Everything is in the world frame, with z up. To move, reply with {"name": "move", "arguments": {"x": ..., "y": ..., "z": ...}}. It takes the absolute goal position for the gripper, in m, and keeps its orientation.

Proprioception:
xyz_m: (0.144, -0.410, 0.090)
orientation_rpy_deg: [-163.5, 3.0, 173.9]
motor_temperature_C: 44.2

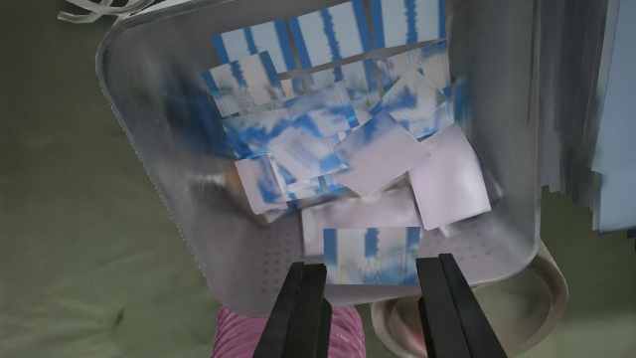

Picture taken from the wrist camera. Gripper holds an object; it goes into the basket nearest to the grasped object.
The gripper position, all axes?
(0.144, -0.410, 0.090)
